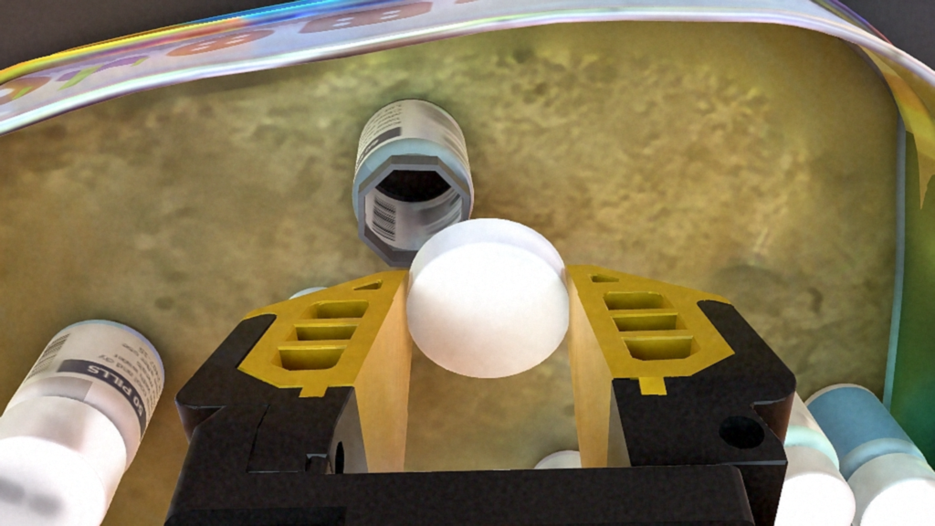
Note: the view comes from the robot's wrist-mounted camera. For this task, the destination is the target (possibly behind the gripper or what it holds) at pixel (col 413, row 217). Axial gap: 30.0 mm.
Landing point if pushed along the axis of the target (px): [477, 230]

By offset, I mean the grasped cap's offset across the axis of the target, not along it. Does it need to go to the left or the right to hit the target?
left

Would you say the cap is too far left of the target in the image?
No
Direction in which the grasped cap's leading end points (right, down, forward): [0.01, -0.55, 0.84]

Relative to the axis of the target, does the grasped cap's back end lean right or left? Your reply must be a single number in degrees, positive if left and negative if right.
5

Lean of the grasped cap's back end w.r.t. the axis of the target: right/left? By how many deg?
Left, 5 deg

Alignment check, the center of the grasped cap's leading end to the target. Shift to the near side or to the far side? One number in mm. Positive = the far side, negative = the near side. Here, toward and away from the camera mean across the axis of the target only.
-5

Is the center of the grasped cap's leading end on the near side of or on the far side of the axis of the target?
Far side
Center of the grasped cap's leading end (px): [487, 285]

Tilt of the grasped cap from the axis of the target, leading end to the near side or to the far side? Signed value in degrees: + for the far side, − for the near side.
-8
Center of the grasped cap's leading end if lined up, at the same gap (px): [415, 271]
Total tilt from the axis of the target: 9 deg
